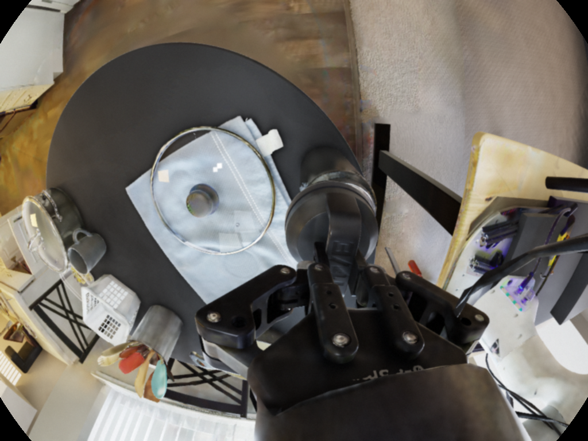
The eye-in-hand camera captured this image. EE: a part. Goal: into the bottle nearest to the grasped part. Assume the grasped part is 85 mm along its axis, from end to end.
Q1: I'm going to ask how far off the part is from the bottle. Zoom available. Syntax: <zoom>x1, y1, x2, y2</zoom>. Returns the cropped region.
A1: <zoom>240, 130, 390, 280</zoom>
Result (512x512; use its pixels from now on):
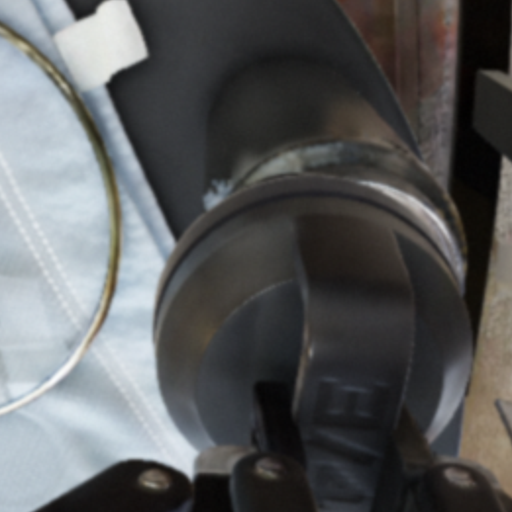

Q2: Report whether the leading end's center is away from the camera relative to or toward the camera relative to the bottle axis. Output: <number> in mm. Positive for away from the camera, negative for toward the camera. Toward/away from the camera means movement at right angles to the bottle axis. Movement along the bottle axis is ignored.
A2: -10.6

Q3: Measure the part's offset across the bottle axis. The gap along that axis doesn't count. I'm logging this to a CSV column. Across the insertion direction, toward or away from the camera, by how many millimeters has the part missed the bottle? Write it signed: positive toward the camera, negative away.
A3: 10.6

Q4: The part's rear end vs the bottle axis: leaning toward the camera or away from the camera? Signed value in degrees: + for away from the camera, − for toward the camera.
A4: 1

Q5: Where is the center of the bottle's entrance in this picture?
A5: [344, 296]

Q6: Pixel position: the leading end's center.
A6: [300, 285]

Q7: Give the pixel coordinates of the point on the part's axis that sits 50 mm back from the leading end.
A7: [318, 379]

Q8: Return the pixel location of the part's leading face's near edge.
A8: [268, 175]

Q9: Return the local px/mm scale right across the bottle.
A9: 3.4

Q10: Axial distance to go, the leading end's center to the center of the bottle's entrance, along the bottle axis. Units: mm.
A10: 7.4 mm

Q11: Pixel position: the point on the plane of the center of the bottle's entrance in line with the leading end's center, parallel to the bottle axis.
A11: [298, 274]

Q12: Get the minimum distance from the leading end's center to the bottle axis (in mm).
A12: 15.6 mm
